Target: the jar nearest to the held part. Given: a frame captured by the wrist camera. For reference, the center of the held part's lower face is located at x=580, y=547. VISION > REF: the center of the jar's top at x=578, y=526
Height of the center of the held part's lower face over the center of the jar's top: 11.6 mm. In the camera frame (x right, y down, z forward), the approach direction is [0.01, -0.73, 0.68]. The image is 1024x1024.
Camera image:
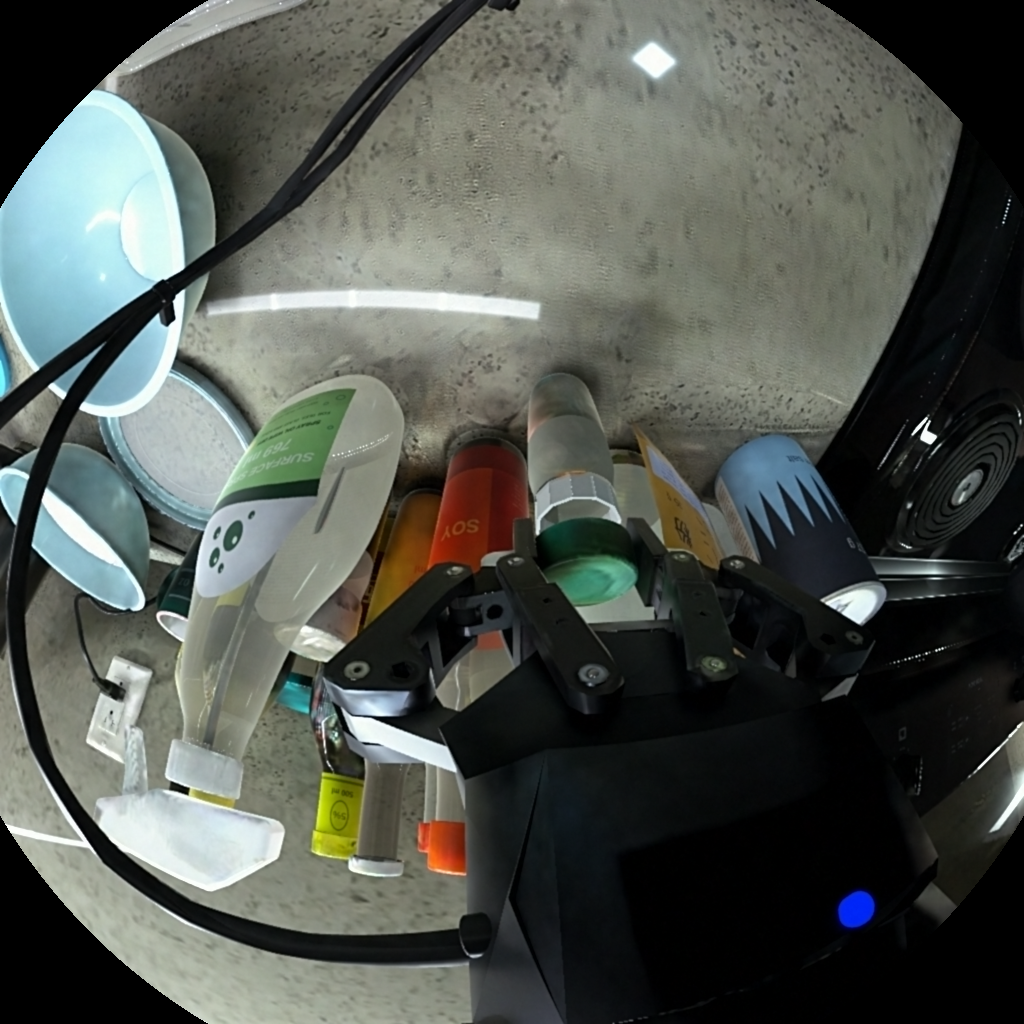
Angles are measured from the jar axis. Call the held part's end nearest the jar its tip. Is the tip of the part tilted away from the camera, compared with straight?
No
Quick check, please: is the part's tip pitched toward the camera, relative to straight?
Yes
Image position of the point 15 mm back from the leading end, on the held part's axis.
x=584, y=579
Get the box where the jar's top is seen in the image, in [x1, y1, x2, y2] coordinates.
[535, 496, 620, 552]
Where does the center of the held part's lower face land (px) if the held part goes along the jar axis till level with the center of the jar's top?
x=577, y=526
